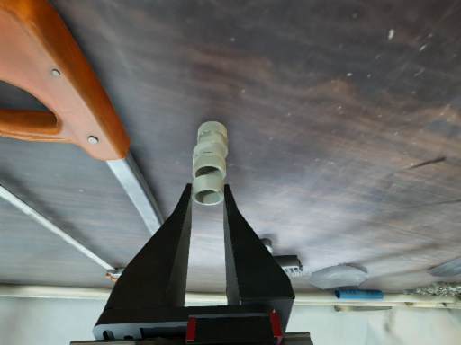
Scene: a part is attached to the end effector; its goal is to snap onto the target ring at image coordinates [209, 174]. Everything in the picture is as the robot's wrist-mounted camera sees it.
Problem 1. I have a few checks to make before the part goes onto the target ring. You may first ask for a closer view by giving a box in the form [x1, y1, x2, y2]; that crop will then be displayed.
[160, 120, 260, 220]
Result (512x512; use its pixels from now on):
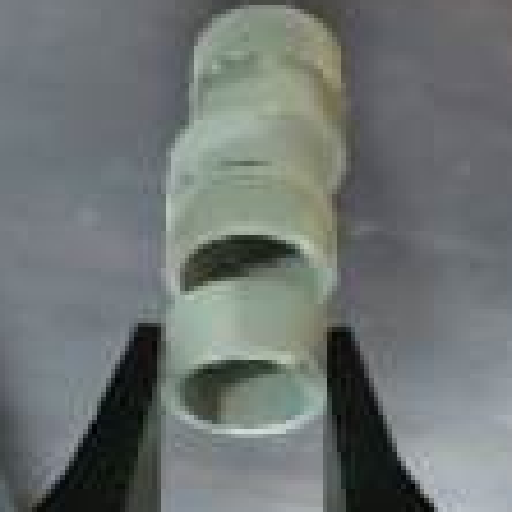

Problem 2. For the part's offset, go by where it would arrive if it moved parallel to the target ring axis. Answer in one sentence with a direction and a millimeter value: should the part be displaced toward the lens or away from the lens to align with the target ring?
It should be displaced 7.6 mm toward the lens.

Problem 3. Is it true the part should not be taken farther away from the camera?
Yes

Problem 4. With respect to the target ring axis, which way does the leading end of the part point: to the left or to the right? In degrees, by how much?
0°

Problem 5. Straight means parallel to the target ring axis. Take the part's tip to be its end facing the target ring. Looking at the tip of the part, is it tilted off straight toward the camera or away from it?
Toward

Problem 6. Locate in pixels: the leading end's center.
(248, 324)

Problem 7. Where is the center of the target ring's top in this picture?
(250, 279)

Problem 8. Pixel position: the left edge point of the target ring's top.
(163, 278)

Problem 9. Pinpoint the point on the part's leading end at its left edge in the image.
(164, 323)

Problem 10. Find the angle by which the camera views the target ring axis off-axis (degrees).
52

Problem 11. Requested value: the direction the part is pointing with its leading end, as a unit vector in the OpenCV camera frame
[-0.03, -0.81, 0.58]

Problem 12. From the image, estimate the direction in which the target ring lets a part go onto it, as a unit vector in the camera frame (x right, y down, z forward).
[-0.04, -0.78, 0.63]

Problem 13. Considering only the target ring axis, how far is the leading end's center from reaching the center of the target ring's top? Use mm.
1.3 mm

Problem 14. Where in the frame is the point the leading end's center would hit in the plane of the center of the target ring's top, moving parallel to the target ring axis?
(248, 316)

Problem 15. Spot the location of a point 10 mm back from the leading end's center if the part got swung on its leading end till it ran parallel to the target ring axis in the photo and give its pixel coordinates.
(247, 390)
